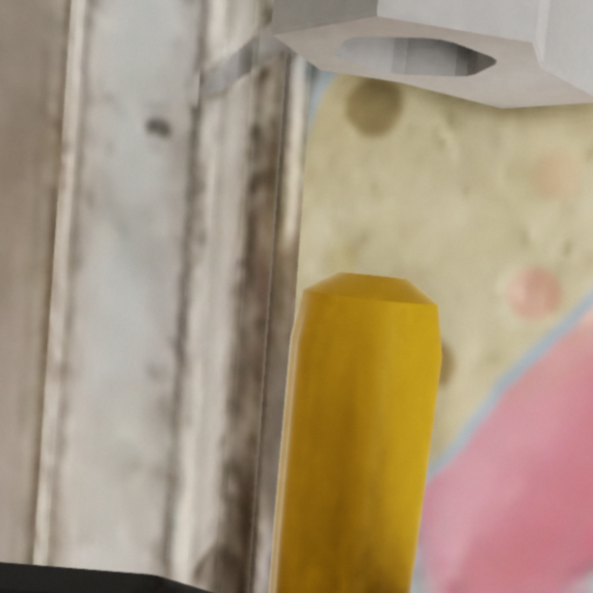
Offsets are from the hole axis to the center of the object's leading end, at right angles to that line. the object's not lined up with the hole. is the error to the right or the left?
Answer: to the left
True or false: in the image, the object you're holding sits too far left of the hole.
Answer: True
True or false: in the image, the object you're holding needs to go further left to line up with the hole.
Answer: False
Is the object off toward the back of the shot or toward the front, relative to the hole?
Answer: Toward the front
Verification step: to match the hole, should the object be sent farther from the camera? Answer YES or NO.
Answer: YES
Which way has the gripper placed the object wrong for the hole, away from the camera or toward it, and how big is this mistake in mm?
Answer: Toward the camera, 3.7 mm.
